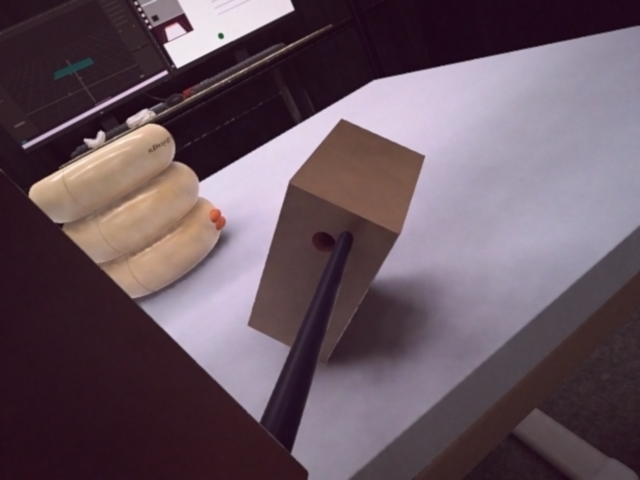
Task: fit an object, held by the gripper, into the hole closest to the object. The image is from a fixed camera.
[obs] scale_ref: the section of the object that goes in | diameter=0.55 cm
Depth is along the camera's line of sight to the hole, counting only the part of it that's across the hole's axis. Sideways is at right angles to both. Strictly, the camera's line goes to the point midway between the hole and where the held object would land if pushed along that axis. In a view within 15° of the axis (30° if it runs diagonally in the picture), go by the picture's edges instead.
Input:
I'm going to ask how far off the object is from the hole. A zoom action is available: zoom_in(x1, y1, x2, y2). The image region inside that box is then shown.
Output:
zoom_in(290, 180, 420, 310)
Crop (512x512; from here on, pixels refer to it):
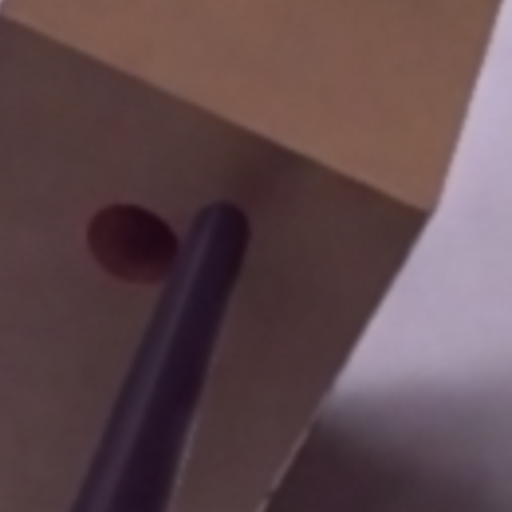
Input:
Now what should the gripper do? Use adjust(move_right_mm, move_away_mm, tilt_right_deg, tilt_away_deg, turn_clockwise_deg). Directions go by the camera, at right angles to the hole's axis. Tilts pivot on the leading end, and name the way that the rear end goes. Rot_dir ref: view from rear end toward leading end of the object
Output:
adjust(-4.9, 7.2, -4, 3, 0)
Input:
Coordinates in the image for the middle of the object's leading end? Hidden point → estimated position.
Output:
(225,214)
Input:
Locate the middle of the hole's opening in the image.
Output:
(132,244)
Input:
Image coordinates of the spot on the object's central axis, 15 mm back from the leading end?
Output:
(178,347)
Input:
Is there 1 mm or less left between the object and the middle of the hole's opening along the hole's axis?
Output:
Yes
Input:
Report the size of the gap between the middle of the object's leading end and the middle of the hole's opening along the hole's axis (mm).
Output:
1
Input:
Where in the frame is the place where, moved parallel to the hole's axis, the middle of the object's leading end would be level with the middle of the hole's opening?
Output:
(229,208)
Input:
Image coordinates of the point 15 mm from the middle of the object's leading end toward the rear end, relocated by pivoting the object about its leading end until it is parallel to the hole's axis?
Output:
(160,347)
